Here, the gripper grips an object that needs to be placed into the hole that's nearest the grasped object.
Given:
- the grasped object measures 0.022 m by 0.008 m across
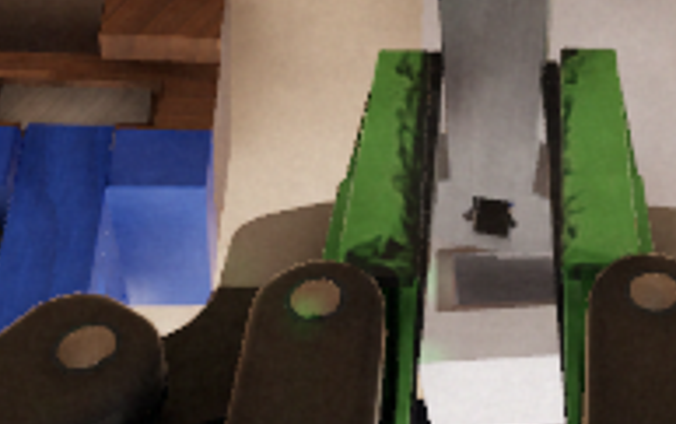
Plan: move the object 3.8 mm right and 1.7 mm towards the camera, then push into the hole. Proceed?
No. Twist the object 12 degrees counterclockwise, as seen from its back end. Then make that move, and push it straight in.
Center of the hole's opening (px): (516, 275)
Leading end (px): (494, 225)
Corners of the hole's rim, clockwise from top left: (451, 253), (579, 246), (582, 297), (451, 305)
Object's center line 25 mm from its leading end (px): (495, 171)
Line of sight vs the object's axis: 17 degrees
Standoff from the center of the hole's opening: 22.0 mm
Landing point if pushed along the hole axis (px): (495, 266)
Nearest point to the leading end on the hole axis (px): (517, 235)
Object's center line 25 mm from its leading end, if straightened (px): (493, 169)
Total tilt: 1 degree
